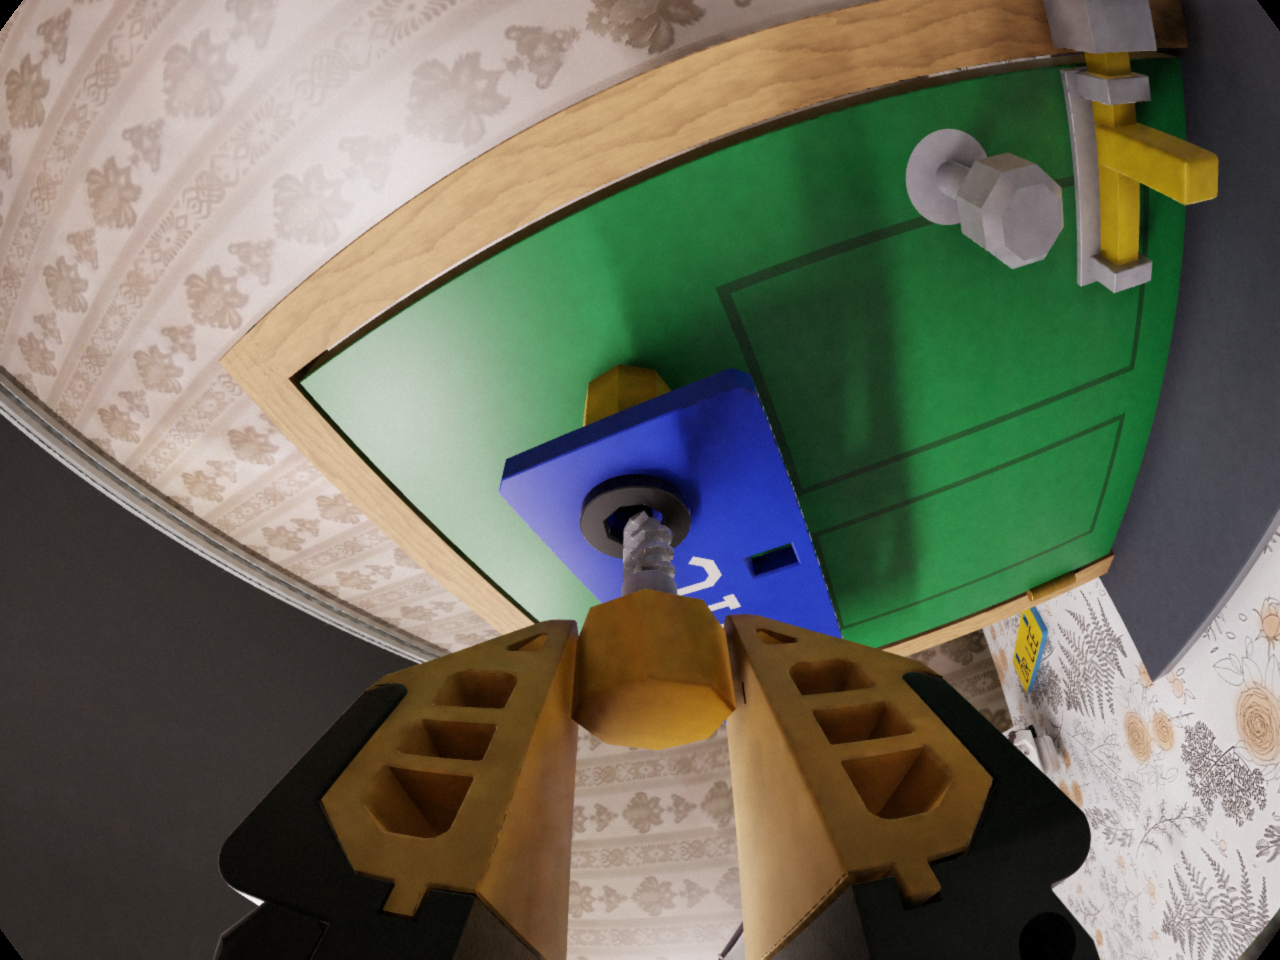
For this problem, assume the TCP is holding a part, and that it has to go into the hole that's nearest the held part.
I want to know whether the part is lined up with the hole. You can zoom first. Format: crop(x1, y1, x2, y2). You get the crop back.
crop(550, 450, 820, 720)
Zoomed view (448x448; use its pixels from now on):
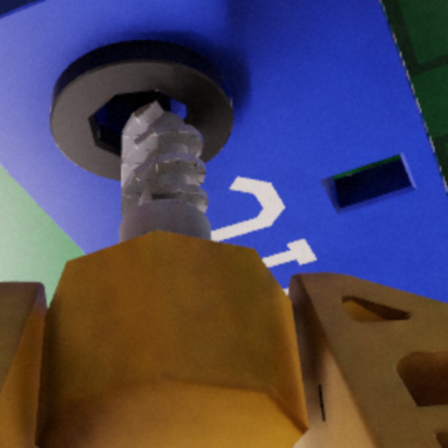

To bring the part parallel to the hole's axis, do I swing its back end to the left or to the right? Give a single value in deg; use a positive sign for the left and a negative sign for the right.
-1

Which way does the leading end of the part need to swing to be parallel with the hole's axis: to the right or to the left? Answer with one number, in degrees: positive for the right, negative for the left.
-1

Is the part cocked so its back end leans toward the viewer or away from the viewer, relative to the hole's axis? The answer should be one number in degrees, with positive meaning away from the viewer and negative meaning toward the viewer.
-6

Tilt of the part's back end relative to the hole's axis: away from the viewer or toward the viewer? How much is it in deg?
6° toward

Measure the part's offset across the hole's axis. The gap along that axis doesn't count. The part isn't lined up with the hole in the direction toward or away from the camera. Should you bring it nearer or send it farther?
Farther

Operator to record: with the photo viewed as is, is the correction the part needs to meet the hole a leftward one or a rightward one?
Leftward

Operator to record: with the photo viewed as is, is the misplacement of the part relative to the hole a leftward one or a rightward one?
Rightward
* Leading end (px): (161, 127)
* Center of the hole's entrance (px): (141, 126)
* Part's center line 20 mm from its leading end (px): (165, 247)
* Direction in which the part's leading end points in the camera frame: [-0.01, -0.60, 0.80]
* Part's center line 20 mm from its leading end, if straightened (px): (168, 258)
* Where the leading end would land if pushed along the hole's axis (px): (161, 118)
